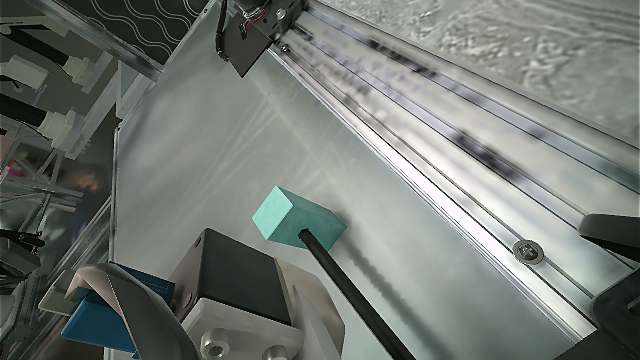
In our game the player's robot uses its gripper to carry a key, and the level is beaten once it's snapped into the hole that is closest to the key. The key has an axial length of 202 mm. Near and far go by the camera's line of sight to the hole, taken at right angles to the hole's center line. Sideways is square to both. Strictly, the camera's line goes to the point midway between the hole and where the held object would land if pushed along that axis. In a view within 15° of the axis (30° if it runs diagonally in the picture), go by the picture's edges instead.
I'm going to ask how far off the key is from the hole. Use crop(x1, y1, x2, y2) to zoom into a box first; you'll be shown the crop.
crop(250, 190, 350, 290)
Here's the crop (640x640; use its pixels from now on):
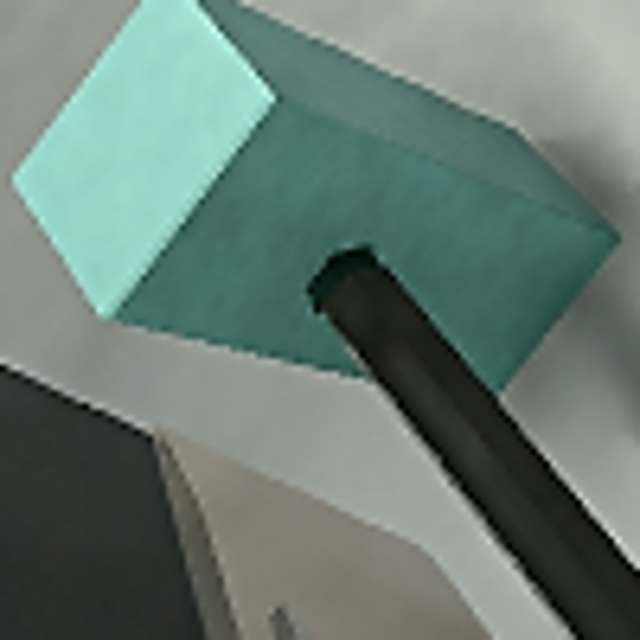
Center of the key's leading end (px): x=358, y=297
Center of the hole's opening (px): x=344, y=279
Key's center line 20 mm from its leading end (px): x=466, y=432
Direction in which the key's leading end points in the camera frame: [-0.55, -0.50, 0.67]
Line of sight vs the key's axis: 55 deg
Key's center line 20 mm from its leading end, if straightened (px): x=467, y=432
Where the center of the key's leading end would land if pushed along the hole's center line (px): x=334, y=268
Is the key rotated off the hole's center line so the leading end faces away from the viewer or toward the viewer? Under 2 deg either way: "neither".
neither
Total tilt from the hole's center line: 1 deg
